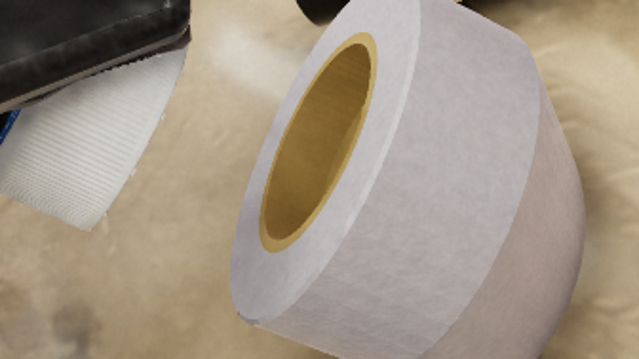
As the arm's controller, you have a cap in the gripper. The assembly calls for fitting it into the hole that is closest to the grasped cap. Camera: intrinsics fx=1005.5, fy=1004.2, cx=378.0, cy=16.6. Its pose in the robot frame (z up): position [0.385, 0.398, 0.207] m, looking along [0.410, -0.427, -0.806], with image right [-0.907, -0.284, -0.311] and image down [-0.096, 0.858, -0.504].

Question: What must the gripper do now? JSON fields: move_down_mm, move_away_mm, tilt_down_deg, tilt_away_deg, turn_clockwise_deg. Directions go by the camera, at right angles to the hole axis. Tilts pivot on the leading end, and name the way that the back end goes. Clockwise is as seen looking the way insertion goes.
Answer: {"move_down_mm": -8.6, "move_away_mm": 2.8, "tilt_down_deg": 2, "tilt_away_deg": 0, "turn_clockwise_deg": 0}
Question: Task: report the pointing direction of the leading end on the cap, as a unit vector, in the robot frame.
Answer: [-0.68, 0.03, -0.73]
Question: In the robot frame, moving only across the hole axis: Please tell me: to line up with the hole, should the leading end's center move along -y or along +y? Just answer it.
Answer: -y
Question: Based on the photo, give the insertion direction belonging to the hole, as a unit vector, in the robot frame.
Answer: [-0.69, 0.00, -0.72]
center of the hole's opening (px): [315, 139]
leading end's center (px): [138, 128]
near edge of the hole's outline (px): [348, 150]
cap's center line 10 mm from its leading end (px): [70, 96]
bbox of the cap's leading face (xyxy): [85, 30, 192, 232]
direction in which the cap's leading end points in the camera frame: [0.84, 0.46, 0.30]
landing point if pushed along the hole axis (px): [296, 196]
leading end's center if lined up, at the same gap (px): [162, 70]
